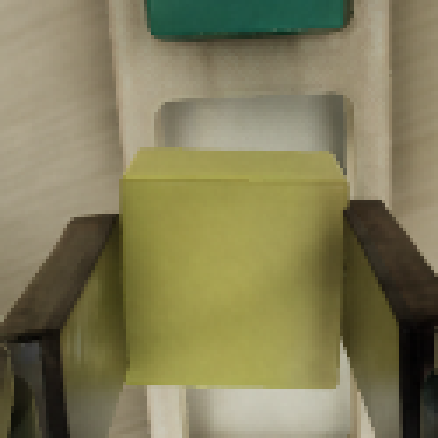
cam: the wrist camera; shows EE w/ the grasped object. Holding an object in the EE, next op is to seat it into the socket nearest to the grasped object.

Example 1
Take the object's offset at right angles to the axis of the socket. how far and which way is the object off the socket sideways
5.0 mm left
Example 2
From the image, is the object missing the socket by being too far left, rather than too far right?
Yes
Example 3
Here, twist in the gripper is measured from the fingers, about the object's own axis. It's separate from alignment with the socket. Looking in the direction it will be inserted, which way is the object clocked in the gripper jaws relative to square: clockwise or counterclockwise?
Clockwise
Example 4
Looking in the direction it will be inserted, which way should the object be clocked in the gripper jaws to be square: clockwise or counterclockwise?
Counterclockwise
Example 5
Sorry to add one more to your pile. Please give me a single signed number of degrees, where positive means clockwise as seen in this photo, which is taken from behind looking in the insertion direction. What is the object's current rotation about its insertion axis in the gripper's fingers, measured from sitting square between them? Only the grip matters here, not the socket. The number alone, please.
5
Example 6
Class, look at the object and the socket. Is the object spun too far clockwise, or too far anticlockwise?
clockwise
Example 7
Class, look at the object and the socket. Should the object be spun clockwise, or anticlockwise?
anticlockwise
